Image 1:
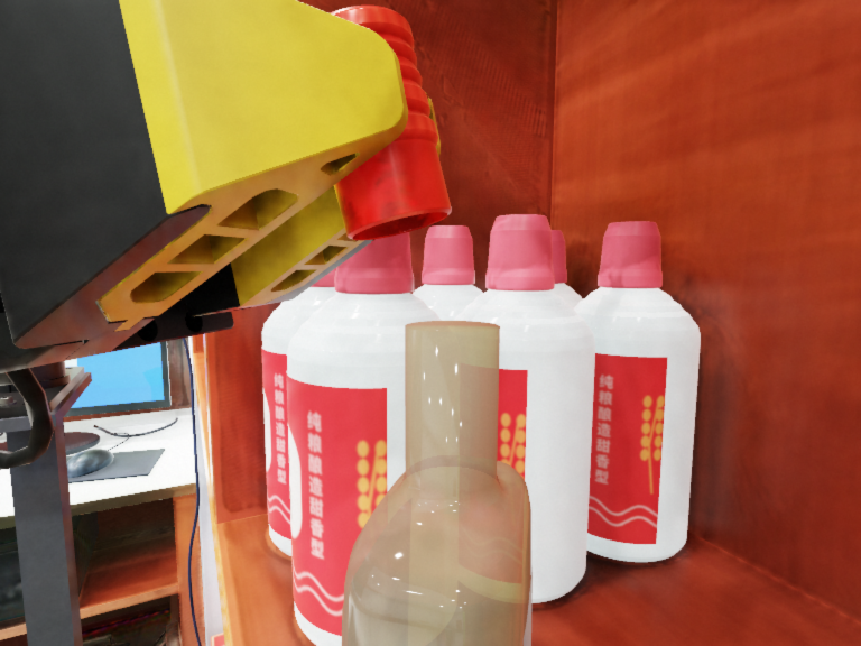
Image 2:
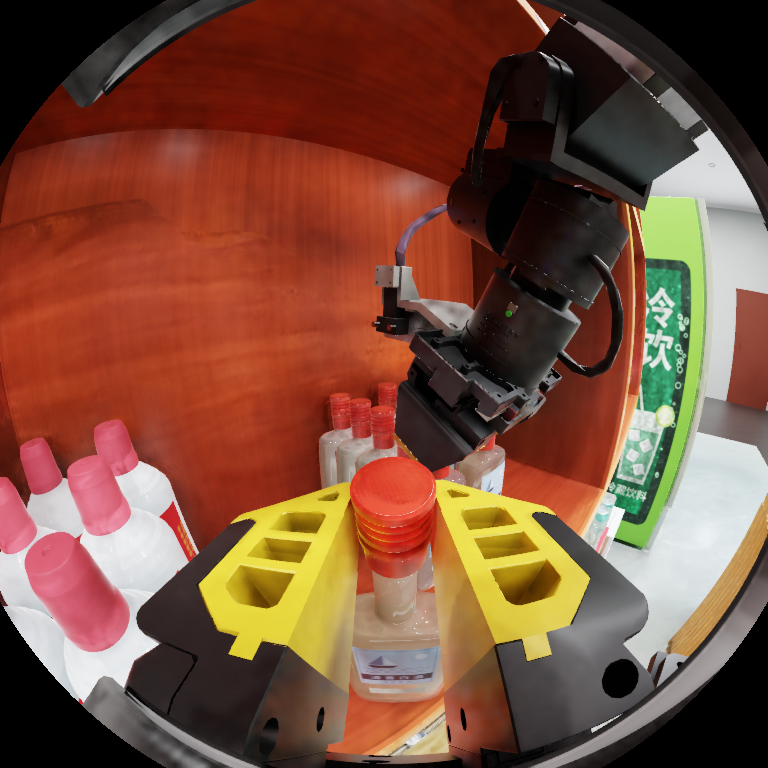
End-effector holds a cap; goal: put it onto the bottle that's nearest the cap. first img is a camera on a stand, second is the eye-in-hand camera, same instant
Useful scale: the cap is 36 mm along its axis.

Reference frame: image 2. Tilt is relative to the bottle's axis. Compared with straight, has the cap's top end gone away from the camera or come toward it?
Toward

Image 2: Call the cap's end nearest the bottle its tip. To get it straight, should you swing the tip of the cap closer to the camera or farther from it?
closer

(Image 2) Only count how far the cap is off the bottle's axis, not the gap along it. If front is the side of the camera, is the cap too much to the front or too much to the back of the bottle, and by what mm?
Too much to the front, 10.3 mm.

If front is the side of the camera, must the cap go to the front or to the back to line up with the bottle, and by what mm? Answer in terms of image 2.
To the back, 10.3 mm.
